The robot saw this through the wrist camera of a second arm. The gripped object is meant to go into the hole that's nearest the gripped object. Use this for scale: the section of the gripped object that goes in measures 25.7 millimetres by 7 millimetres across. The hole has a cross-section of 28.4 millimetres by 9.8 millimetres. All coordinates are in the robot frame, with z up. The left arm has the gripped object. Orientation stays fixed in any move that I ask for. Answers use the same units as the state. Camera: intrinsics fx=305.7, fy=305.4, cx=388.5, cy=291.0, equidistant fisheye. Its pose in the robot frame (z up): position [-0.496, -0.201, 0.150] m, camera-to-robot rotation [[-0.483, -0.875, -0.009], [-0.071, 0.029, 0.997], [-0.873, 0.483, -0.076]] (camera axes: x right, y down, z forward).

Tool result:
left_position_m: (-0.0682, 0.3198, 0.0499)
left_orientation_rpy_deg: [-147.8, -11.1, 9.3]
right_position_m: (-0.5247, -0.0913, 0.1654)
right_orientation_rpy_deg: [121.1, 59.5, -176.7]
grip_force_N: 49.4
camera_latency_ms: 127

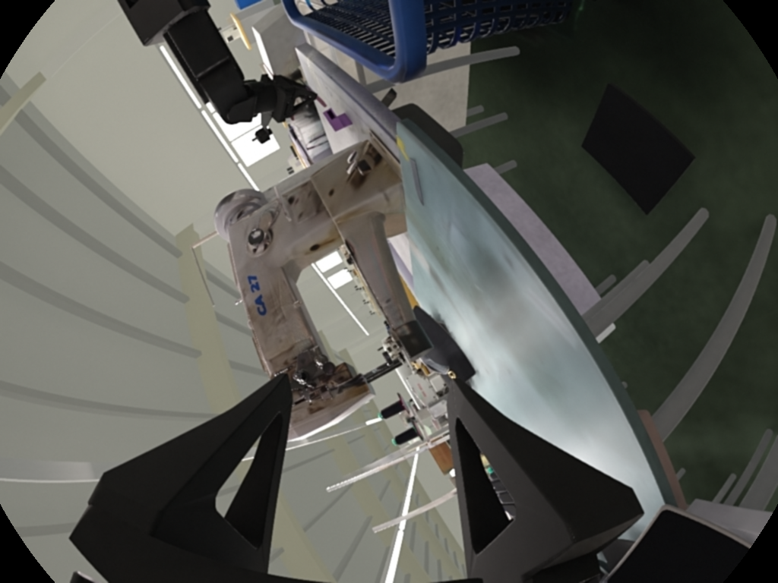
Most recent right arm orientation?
[121.1, 59.5, -176.7]
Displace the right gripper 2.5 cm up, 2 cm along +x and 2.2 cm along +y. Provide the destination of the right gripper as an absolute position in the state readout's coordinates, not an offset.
(-0.5047, -0.0693, 0.1904)
